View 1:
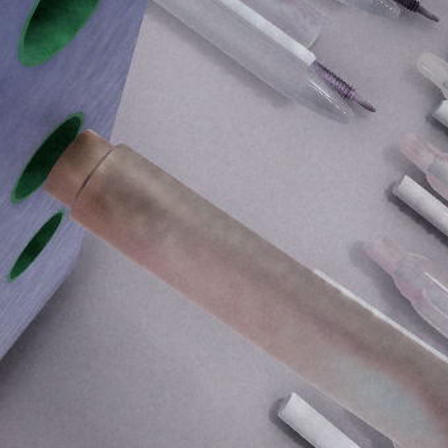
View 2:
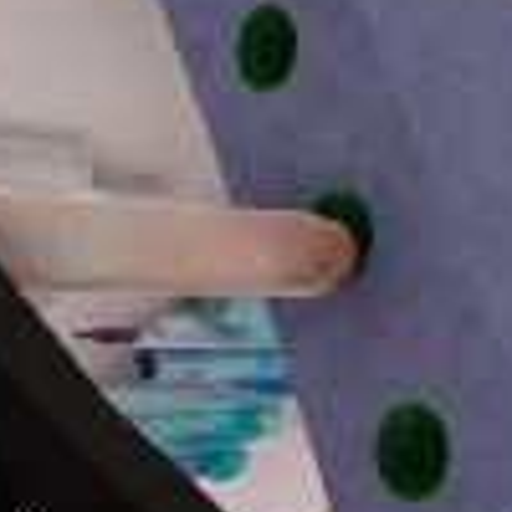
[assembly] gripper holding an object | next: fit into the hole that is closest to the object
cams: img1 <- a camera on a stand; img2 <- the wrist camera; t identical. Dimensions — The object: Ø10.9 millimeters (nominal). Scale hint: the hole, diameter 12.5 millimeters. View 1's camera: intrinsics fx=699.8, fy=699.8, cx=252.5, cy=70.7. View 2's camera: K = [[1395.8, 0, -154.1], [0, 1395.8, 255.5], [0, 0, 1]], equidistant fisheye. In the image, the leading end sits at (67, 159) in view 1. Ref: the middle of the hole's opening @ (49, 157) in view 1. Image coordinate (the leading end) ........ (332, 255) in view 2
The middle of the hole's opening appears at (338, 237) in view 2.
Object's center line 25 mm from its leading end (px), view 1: (236, 275)
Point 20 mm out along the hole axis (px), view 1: (178, 248)
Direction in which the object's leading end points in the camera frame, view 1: [-0.83, -0.55, 0.06]
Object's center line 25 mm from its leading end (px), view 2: (189, 250)
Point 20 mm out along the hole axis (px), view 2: (231, 232)
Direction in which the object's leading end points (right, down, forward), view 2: [0.90, 0.03, 0.43]
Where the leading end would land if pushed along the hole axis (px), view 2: (345, 256)
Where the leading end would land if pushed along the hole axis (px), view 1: (49, 147)

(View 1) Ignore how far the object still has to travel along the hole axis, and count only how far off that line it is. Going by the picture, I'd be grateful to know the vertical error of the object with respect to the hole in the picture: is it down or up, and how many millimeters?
Up, 1 mm

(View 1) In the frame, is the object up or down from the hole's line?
It's up from the line in the frame.

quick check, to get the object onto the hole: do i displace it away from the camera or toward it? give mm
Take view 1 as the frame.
away from the camera, 3 mm

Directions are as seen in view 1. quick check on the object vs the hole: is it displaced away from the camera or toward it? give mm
toward the camera, 3 mm

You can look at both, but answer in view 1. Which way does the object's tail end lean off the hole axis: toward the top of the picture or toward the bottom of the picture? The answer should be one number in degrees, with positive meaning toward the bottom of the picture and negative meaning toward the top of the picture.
-1
